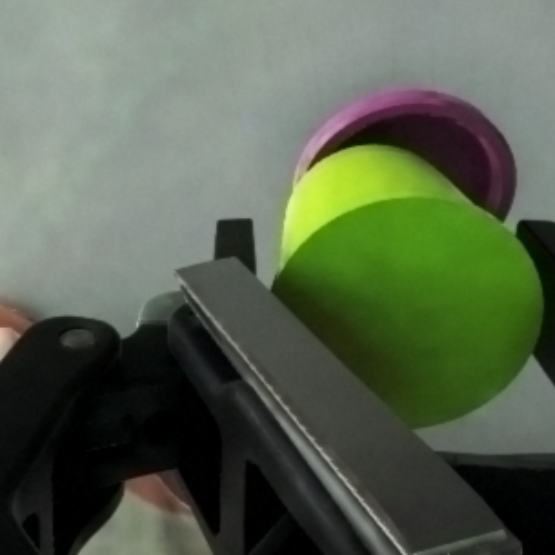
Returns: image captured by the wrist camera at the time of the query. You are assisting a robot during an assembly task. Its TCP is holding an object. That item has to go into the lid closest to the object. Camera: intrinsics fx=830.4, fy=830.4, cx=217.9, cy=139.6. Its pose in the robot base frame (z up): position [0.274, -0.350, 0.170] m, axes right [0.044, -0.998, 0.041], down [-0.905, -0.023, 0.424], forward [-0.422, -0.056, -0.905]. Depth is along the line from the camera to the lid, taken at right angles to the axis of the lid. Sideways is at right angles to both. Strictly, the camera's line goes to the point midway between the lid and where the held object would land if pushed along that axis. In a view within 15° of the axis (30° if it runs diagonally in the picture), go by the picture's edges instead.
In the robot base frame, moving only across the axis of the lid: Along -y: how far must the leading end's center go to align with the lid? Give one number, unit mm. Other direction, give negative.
9.1

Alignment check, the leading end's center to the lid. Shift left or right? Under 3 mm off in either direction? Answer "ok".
Right

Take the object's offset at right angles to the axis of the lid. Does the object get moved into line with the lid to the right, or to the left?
right

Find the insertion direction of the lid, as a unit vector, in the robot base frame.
[0.00, 0.00, -1.00]

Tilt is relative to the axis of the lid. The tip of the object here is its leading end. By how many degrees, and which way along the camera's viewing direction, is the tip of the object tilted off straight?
9.2° away from the camera

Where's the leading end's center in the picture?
[368, 217]

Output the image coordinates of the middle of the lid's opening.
[406, 196]

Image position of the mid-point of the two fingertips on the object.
[376, 258]

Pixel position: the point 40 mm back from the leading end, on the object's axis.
[407, 299]

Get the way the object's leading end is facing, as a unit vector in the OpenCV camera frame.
[0.00, -0.28, 0.96]

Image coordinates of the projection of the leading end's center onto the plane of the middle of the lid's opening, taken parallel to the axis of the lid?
[365, 210]

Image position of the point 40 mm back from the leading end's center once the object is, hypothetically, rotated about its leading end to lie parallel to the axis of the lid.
[413, 329]
